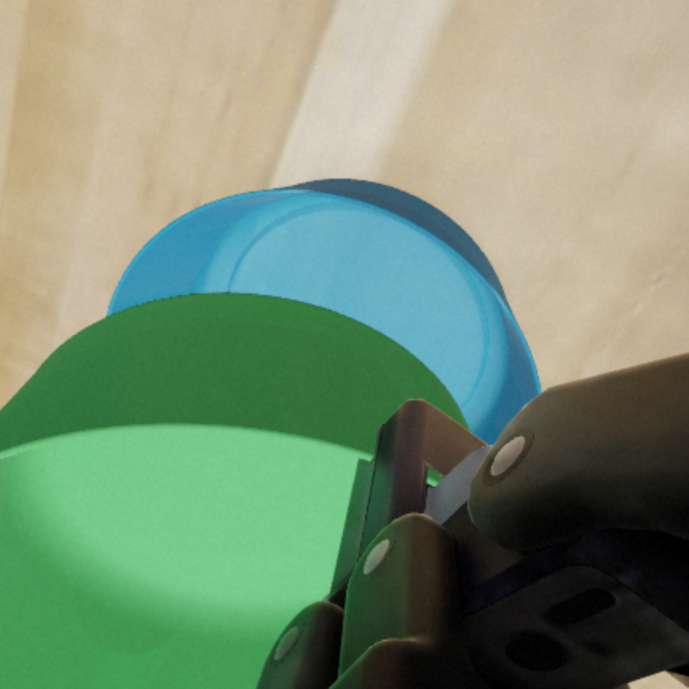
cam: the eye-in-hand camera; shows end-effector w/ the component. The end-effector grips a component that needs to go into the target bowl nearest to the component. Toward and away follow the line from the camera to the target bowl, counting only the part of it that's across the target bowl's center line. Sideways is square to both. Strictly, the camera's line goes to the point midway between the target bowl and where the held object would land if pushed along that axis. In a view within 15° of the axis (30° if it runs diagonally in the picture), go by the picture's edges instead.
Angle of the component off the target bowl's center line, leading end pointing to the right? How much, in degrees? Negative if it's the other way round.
-16.3

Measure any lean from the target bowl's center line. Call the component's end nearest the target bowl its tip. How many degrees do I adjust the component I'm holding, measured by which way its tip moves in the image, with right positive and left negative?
16.3°

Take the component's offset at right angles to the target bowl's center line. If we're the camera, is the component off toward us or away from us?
toward us

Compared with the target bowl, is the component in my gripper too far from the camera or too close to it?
It's too close to the camera.

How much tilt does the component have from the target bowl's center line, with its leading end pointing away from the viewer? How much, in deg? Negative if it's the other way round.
-4.3

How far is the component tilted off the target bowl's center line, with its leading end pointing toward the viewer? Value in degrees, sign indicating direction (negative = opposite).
+4.3
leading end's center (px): [249, 472]
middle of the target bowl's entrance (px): [312, 414]
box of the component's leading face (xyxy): [22, 287, 470, 599]
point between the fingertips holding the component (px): [445, 464]
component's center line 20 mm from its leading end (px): [240, 545]
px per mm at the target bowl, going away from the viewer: 3.1
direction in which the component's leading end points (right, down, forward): [0.02, -0.72, 0.69]
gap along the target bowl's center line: 43.8 mm
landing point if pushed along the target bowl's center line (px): [305, 374]
